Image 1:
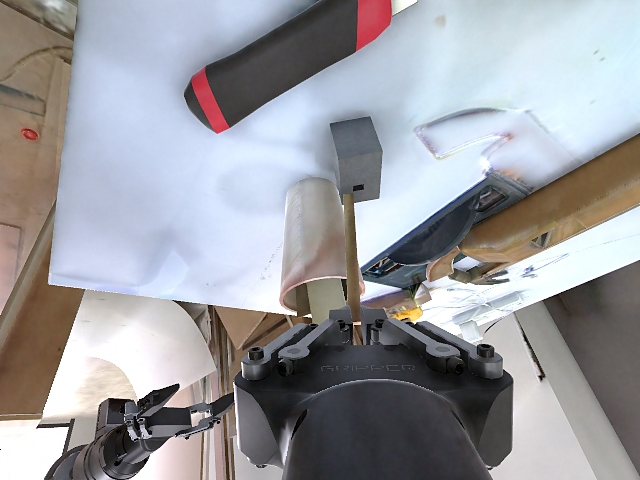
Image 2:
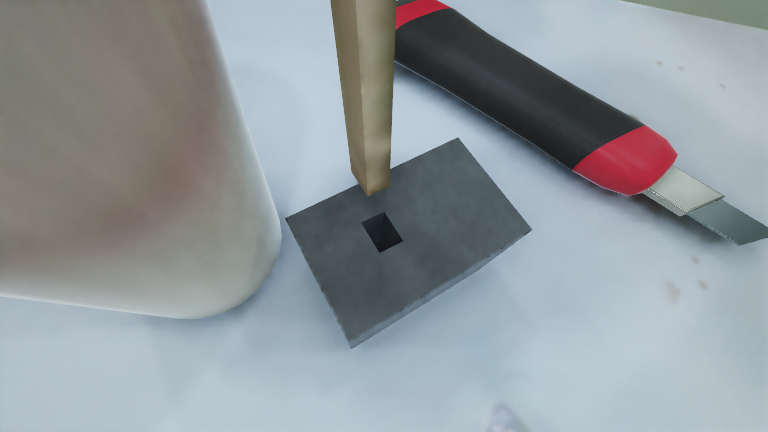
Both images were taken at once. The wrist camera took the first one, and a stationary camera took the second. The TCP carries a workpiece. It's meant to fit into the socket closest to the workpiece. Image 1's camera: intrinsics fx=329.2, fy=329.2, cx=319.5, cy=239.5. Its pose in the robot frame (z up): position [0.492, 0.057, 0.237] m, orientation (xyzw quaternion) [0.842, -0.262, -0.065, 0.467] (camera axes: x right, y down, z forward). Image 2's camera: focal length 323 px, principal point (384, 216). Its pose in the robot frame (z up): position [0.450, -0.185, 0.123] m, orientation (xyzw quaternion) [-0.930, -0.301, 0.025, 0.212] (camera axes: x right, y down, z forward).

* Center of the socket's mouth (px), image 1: (358, 187)
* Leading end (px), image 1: (348, 195)
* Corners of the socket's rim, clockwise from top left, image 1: (352, 186), (364, 184), (364, 189), (353, 191)
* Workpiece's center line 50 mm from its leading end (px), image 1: (351, 245)
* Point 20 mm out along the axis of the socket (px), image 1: (363, 205)
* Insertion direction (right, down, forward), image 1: [-0.14, -0.82, 0.56]
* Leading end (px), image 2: (370, 179)
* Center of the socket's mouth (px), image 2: (382, 231)
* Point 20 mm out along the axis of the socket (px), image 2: (389, 196)
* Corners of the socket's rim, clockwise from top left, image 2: (361, 222), (383, 211), (403, 241), (379, 253)
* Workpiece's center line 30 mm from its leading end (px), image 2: (365, 71)
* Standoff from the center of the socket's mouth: 8.9 mm
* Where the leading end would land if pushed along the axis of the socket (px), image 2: (368, 196)
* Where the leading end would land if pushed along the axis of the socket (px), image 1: (346, 188)
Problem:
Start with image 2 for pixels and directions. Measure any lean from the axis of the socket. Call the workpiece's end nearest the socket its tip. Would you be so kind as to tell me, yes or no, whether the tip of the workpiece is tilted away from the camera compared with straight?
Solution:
No
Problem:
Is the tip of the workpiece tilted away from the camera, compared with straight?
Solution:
No
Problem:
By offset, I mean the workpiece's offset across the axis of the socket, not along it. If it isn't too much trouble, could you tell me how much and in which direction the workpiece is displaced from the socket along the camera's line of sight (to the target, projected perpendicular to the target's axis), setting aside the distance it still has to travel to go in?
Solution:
9.8 mm away from the camera
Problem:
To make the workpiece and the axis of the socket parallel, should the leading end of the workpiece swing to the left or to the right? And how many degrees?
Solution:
Left, 5°
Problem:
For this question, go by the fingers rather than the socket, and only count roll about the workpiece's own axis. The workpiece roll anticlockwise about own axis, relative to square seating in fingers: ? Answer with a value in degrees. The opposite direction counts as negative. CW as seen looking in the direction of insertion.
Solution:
1
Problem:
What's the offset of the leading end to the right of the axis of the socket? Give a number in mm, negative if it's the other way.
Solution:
-4.8
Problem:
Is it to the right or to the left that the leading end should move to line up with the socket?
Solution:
Right
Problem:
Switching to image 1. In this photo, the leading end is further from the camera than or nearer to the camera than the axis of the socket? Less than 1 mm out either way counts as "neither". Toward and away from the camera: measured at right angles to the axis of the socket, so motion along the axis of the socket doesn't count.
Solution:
Nearer
